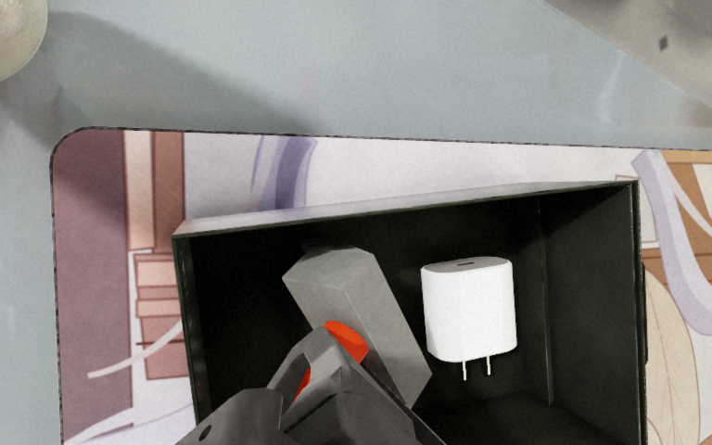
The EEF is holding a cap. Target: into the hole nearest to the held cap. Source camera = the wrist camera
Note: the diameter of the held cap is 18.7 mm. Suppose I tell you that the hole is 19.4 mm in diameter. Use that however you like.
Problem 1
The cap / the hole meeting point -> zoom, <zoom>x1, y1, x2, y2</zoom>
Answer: <zoom>310, 290, 410, 390</zoom>
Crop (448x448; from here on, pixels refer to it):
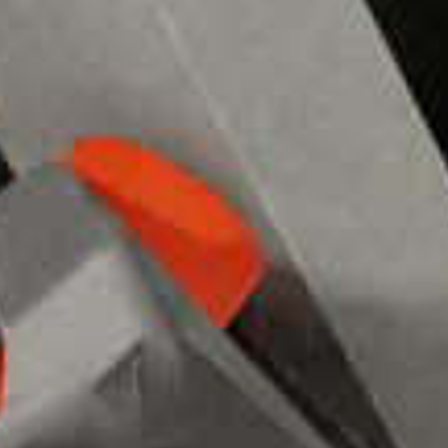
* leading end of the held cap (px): [164, 214]
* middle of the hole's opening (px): [161, 220]
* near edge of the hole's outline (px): [193, 180]
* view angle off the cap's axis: 67 degrees
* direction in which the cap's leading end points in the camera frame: [0.52, -0.64, 0.57]
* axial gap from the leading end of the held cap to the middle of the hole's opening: 0.07 cm
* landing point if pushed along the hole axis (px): [168, 208]
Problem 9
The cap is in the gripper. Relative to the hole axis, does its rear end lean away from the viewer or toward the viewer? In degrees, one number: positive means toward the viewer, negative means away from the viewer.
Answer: 0
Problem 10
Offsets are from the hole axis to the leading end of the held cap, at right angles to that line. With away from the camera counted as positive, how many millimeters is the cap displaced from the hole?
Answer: -2.7 mm
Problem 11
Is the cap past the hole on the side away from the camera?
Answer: No
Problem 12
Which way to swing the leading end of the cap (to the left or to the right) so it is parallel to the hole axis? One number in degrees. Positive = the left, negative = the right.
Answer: -4
